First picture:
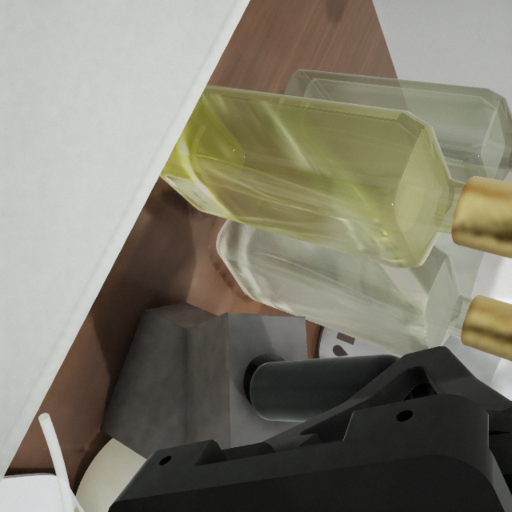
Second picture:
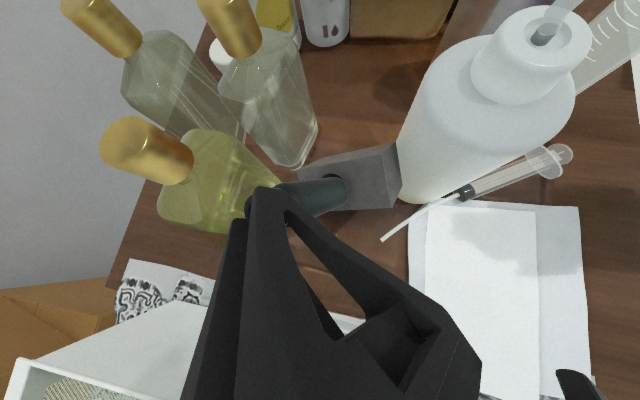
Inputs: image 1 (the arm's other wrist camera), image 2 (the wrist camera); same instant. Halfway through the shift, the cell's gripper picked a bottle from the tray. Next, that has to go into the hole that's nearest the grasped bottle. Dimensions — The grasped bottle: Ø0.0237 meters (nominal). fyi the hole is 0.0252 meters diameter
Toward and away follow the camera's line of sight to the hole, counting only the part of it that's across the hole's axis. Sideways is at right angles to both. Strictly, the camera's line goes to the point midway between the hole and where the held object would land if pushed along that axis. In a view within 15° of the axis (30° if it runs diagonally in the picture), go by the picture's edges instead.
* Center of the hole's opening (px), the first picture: (269, 383)
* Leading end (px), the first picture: (268, 390)
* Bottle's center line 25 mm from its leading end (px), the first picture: (312, 390)
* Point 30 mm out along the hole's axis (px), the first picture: (307, 378)
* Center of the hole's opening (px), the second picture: (332, 188)
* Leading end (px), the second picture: (335, 192)
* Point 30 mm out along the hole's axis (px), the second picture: (313, 203)
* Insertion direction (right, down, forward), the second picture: [0.47, -0.38, 0.79]
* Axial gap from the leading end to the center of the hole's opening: 2.6 mm
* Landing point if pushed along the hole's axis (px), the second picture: (336, 191)
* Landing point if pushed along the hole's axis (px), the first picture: (265, 391)

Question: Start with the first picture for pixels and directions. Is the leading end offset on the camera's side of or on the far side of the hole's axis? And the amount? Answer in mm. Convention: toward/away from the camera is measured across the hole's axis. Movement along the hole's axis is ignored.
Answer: 2.5 mm to the camera's side

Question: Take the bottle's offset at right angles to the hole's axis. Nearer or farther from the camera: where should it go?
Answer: farther

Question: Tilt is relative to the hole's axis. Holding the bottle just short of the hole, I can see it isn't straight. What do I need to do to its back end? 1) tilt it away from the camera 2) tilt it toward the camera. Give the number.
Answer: 2

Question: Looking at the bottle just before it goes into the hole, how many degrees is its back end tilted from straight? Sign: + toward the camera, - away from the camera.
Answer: -14°

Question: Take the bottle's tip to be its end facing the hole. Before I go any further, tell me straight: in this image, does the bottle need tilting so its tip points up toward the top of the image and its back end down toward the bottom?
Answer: No

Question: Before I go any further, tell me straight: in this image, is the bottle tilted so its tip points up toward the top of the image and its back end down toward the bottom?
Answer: Yes

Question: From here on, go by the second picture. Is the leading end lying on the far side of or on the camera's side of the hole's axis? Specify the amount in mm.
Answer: 1.8 mm to the camera's side

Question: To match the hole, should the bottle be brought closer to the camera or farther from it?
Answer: Farther
